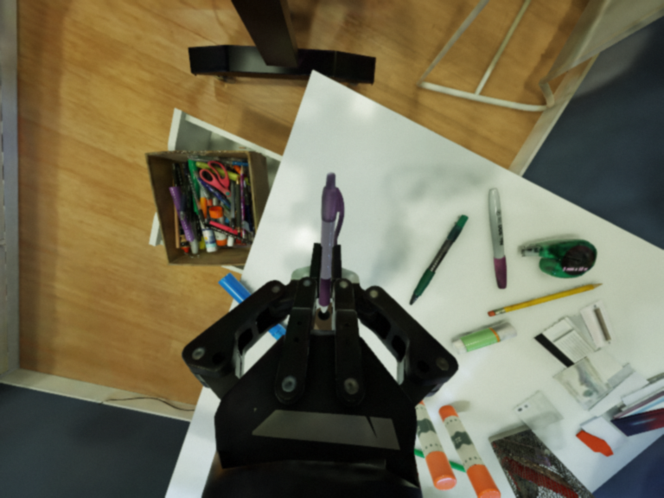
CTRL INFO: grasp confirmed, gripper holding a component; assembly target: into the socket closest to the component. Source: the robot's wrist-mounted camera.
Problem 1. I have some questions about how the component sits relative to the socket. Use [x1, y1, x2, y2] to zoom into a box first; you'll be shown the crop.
[280, 270, 380, 370]
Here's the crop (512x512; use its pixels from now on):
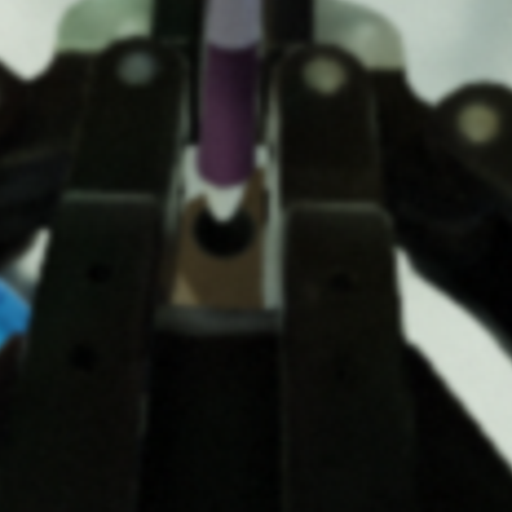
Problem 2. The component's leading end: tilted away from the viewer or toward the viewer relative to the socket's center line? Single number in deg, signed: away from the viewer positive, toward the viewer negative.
-2
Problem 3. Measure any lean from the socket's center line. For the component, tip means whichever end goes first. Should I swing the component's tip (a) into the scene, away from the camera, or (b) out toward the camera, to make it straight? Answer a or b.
a
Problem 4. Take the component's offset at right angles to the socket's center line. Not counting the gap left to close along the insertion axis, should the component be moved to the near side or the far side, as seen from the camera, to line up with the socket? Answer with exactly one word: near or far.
far
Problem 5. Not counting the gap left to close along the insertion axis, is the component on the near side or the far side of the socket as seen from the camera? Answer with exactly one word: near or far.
near
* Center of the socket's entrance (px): [224, 229]
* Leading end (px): [222, 211]
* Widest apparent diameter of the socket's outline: 58 px
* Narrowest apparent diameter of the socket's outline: 51 px
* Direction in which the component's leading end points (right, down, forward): [-0.06, 0.77, 0.64]
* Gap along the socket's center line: 15.1 mm
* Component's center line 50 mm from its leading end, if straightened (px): [229, 48]
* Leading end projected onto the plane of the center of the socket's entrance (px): [221, 251]
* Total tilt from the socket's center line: 2 degrees
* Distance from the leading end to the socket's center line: 5.2 mm
